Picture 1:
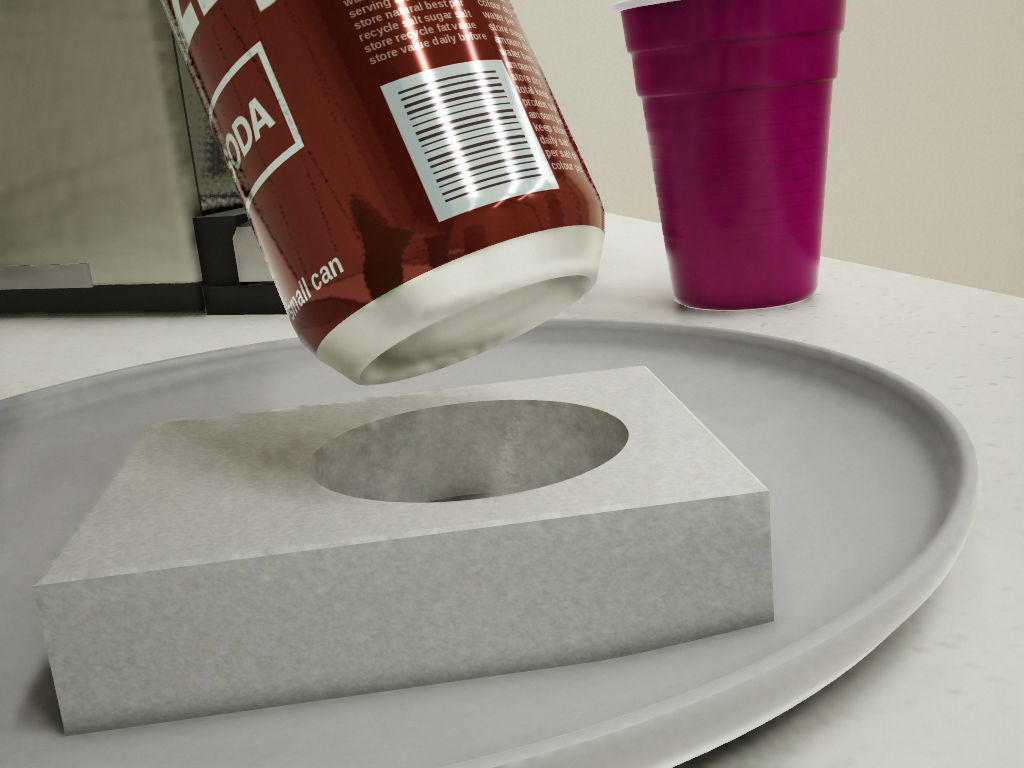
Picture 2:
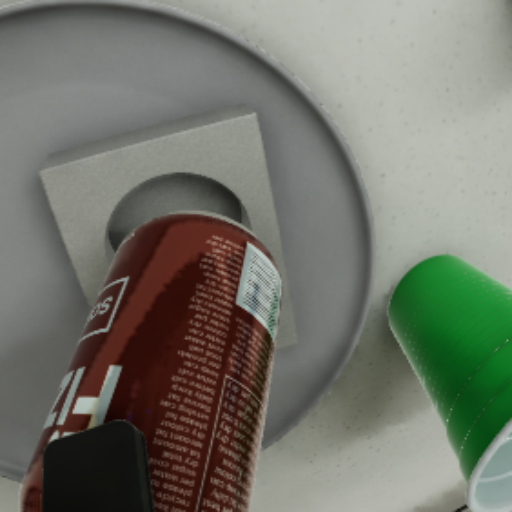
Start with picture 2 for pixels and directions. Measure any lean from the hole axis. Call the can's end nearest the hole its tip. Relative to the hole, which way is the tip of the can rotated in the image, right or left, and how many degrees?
Right, 23 degrees
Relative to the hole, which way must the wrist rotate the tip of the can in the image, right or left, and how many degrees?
Left, 23 degrees
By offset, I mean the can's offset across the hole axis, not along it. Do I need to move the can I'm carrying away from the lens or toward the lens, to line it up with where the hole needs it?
I need to move it away from the lens.
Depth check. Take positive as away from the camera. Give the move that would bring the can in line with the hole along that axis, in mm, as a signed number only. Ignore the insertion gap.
+3.2
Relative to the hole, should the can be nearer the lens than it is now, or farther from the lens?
Farther
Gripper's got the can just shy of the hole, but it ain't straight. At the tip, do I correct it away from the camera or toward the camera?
Away
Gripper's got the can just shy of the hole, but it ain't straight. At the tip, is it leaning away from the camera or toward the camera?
Toward
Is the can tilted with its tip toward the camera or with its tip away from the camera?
It's tilted 18° with its tip toward the camera.
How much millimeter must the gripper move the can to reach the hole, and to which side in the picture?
7.4 mm to the left
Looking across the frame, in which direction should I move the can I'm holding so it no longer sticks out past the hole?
To the left.
